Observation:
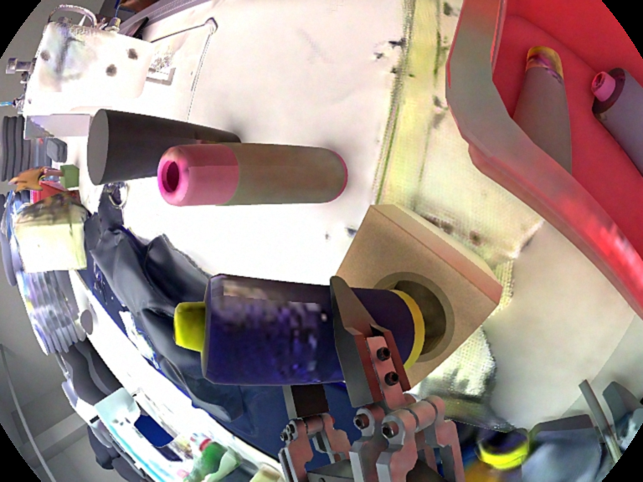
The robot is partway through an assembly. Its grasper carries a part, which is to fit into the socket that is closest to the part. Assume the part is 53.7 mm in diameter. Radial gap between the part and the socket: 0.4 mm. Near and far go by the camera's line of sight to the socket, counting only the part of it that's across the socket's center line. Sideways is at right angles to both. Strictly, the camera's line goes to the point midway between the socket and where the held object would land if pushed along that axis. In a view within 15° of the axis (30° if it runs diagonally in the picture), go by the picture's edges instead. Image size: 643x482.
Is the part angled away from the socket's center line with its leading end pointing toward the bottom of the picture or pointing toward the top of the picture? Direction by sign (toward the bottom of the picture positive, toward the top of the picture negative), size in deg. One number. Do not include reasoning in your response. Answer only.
24
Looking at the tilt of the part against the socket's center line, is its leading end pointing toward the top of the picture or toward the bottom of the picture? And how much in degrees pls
24° down
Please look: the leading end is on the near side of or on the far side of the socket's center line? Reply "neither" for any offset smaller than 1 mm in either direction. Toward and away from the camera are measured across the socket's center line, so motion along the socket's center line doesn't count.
far side
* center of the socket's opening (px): (407, 319)
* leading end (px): (390, 332)
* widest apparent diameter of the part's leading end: 84 px
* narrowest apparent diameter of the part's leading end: 62 px
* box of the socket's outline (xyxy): [373, 280, 446, 355]
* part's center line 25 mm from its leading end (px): (360, 333)
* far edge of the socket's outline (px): (383, 339)
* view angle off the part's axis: 44°
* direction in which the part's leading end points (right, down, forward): [0.86, 0.19, 0.48]
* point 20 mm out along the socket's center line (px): (393, 332)
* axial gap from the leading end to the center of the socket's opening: 15.2 mm
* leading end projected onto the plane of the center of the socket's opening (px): (401, 323)
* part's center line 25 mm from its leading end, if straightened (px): (368, 349)
